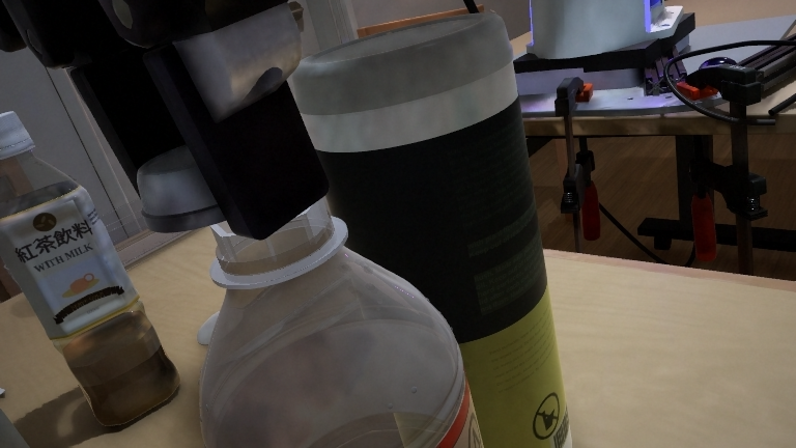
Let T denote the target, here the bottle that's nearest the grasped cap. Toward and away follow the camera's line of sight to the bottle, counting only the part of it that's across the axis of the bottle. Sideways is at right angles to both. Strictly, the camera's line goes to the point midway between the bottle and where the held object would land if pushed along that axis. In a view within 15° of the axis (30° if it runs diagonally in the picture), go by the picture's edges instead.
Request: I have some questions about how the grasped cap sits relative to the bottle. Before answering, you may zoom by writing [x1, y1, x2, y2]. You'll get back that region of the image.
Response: [60, 70, 380, 390]
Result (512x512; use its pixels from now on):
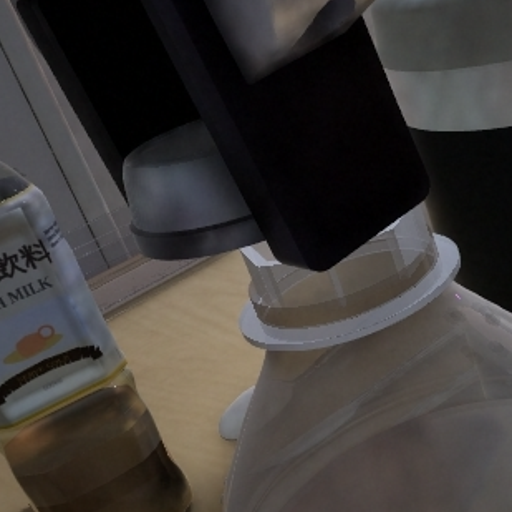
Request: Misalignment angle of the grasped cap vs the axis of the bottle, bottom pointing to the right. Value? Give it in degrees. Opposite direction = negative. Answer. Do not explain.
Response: -1
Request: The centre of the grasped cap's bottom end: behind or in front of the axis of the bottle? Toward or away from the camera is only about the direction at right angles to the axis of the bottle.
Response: behind
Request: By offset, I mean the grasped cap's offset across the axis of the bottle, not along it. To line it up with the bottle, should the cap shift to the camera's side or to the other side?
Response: the camera's side
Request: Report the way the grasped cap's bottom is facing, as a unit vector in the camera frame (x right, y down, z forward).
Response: [0.22, 0.89, 0.39]
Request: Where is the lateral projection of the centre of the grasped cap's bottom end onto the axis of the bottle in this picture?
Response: (319, 196)
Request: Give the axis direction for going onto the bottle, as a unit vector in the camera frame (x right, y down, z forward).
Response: [0.24, 0.89, 0.40]
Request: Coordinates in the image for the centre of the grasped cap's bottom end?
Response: (252, 210)
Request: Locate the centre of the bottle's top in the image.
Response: (329, 223)
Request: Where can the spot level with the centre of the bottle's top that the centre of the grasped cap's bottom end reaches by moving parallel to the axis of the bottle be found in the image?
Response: (262, 236)
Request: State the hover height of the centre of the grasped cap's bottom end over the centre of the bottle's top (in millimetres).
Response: 3.9
